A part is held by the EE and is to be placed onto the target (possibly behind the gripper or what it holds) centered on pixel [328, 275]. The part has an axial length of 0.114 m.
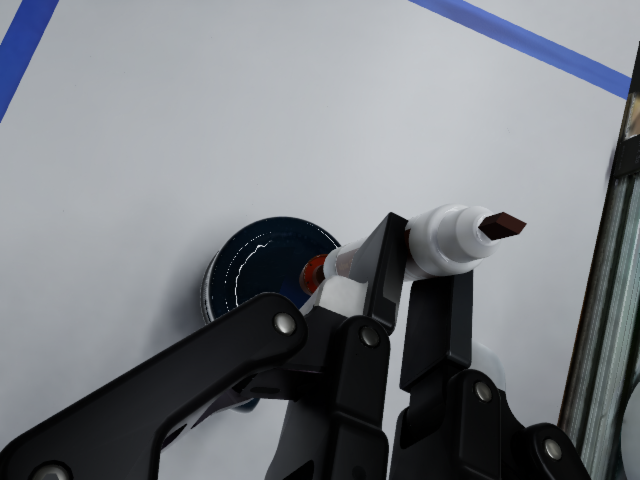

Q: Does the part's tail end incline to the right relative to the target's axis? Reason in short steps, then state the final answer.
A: Leading end at [344, 269]
50 mm back along its center line: [393, 255]
If it were straight, that would be at [384, 254]
The difference has a component of 8.7 px to the right
At about 3.07 px/mm, that's 8.7 / 3.07 = 2.8 mm
Its tail end leans asin(2.8 / 50) = 3° that way, so its leading end points to the left
So: yes
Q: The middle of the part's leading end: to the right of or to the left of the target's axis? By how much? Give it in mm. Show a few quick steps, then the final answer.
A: Leading end at [344, 269], target at [328, 275]
Gap along the axis ≈ 10.4 mm
Pushed straight on, it lands at [338, 271]
Its miss has a component of 10.3 px to the right
Scale that way ≈ 2.35 px/mm
Offset = 10.3 / 2.35 = 4.4 mm
So: right, 4.4 mm
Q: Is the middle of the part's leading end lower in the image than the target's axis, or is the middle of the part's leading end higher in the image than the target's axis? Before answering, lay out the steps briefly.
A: Leading end at [344, 269], target at [328, 275]
Gap along the axis ≈ 10.4 mm
Pushed straight on, it lands at [338, 271]
Its miss has a component of 3.9 px toward the top of the picture
Scale that way ≈ 2.41 px/mm
Offset = 3.9 / 2.41 = 1.6 mm
So: higher
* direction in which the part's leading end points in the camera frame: [-0.26, 0.13, 0.96]
